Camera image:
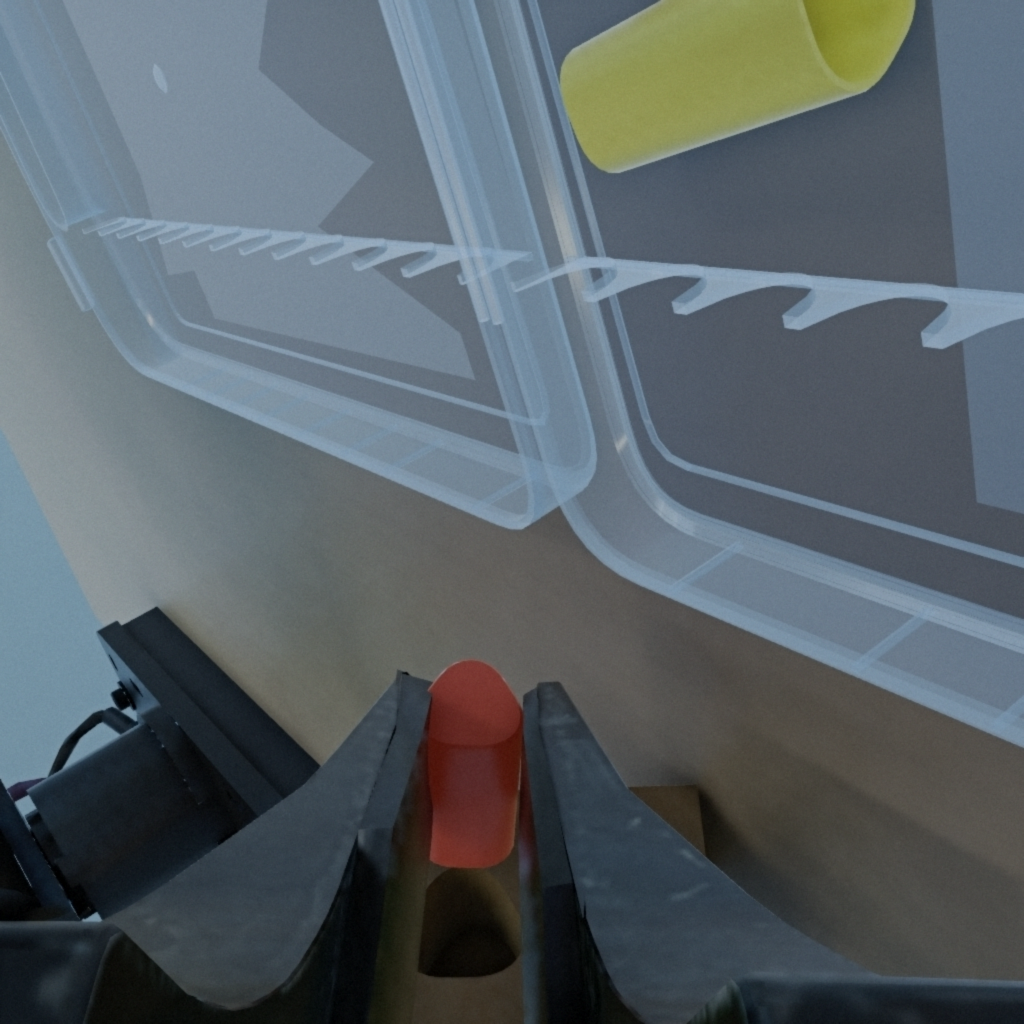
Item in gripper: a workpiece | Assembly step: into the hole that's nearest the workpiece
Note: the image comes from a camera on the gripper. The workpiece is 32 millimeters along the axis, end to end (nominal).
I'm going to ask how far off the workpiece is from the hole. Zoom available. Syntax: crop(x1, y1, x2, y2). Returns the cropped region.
crop(250, 470, 780, 1000)
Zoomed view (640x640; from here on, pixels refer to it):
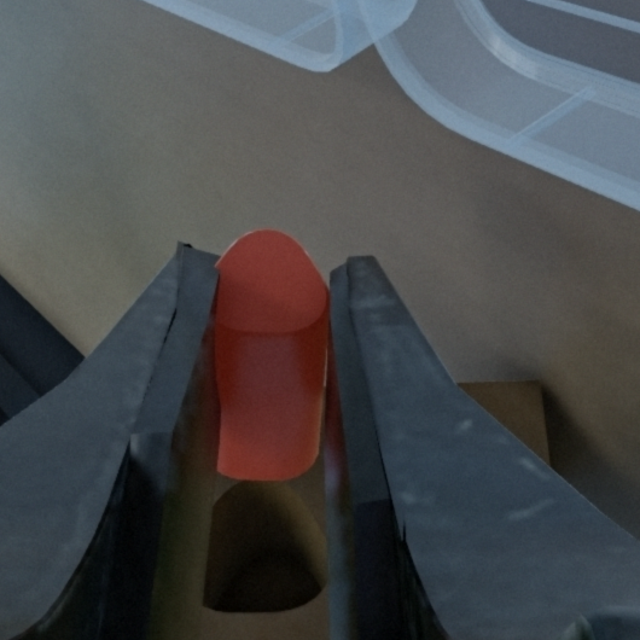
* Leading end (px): [261, 433]
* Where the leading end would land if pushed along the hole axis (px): [278, 530]
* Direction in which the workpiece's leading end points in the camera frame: [-0.04, 0.64, 0.77]
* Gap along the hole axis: 21 mm
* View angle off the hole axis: 29 deg

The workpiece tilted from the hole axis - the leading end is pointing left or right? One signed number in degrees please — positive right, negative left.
-5
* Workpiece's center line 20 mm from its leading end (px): [263, 346]

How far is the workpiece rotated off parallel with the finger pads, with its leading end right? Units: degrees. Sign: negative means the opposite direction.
0

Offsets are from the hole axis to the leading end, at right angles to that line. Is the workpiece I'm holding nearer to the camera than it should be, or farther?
It's farther than it should be.

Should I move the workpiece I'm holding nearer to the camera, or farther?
I should move it nearer.

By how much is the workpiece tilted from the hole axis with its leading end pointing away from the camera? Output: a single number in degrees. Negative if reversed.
8
